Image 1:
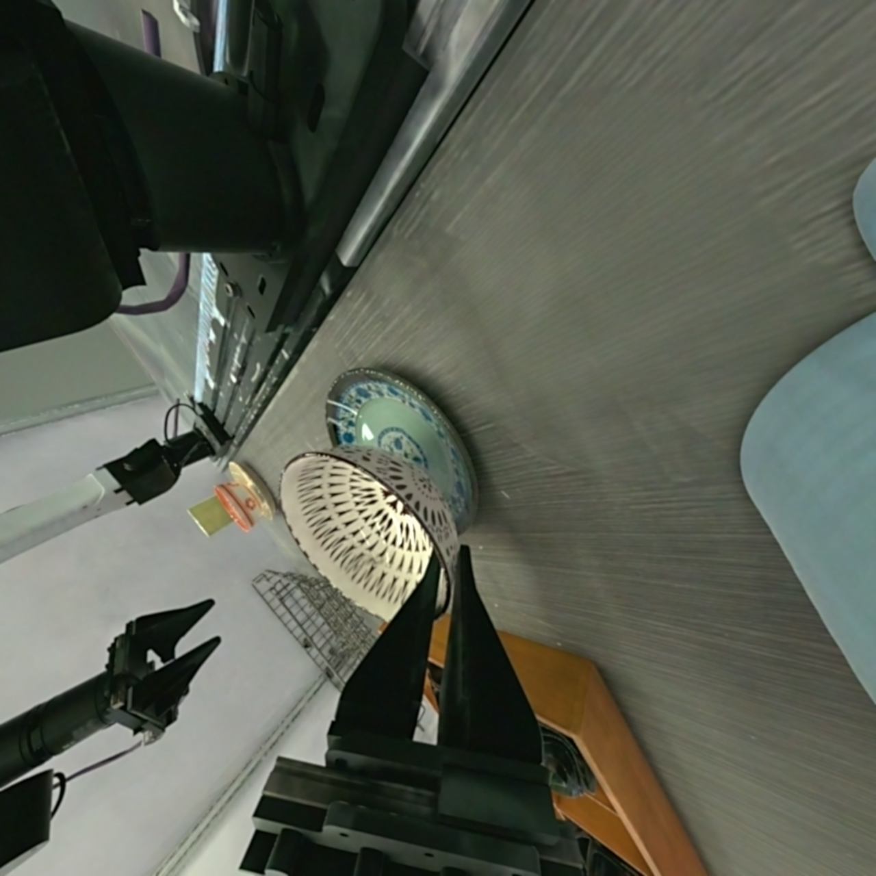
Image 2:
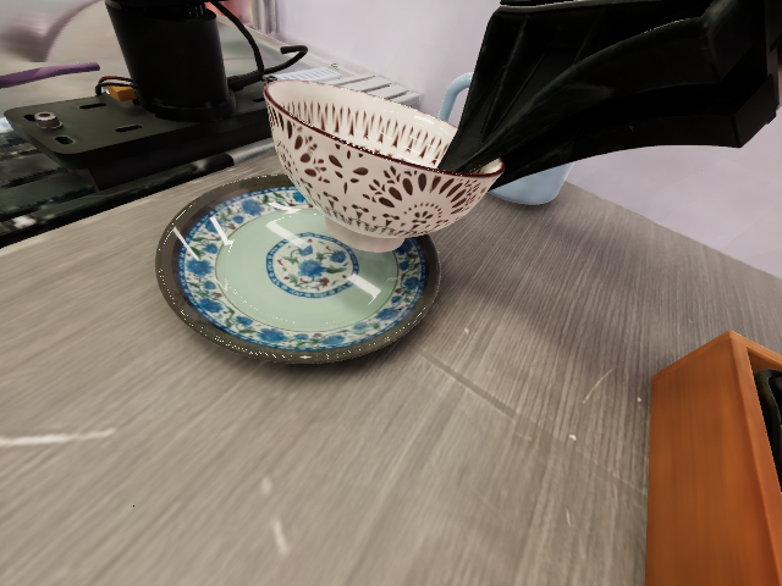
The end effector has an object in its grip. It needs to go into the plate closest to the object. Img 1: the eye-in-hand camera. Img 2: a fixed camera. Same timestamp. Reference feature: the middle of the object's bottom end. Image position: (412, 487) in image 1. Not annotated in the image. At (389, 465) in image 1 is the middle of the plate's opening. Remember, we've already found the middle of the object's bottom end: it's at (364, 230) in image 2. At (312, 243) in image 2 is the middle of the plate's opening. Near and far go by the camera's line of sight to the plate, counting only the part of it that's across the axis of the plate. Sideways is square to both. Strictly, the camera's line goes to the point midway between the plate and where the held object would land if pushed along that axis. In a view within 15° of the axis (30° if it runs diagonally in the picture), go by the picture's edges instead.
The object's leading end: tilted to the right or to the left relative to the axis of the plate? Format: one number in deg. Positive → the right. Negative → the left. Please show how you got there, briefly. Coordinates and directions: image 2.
Leading end at (364, 230)
50 mm back along its center line: (387, 143)
If it were straight, that would be at (377, 147)
The difference has a component of 10.3 px to the right
At about 2.04 px/mm, that's 10.3 / 2.04 = 5.0 mm
Its back end leans asin(5.0 / 50) = 6° that way, so its leading end points to the left
=> -6

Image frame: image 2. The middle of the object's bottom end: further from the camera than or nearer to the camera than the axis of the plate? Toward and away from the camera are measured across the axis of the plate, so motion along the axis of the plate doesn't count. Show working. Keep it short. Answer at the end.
Image 2: leading end at (364, 230), plate at (312, 243)
Image 1: leading end at (412, 487), plate at (389, 465)
Let g be the gap along the axis, d the offset away from image 2's camera, and s the offset to the right in image 2
s ≈ 28.9 mm
In image 2 it looks 9.2 mm out along the axis: 0.76 g + 0.65 d - 0.06 s = 9.2
In image 1 it looks -3.4 mm out along the axis: 0.85 g - 0.48 d - 0.23 s = -3.4
Solving: g = 8.0 mm, d = 7.4 mm
=> further

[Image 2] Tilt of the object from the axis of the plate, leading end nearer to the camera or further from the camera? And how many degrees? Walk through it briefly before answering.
Leading end at (364, 230)
50 mm back along its center line: (387, 143)
If it were straight, that would be at (377, 147)
The difference has a component of 6.6 px further from the camera
At about 0.92 px/mm, that's 6.6 / 0.92 = 7.2 mm
Its back end leans asin(7.2 / 50) = 8° that way, so its leading end points nearer to the camera
=> 8° nearer

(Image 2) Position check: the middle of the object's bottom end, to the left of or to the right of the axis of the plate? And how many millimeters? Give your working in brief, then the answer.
Leading end at (364, 230), plate at (312, 243)
Gap along the axis ≈ 8.0 mm
Pushed straight in, it lands at (362, 240)
Its miss has a component of 49.2 px to the right
Scale that way ≈ 1.71 px/mm
Offset = 49.2 / 1.71 = 28.8 mm
=> 28.8 mm right
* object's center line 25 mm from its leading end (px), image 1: (391, 508)
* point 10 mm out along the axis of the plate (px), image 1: (380, 471)
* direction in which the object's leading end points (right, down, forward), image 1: [0.45, -0.40, 0.80]
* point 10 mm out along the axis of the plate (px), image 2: (313, 229)
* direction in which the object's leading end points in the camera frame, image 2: [-0.28, 0.74, 0.61]
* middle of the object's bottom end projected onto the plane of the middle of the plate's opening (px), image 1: (418, 481)

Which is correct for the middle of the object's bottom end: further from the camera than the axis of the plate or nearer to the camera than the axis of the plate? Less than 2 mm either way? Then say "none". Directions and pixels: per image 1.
nearer

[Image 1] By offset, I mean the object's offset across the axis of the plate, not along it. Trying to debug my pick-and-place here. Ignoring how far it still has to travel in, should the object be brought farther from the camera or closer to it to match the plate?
Farther
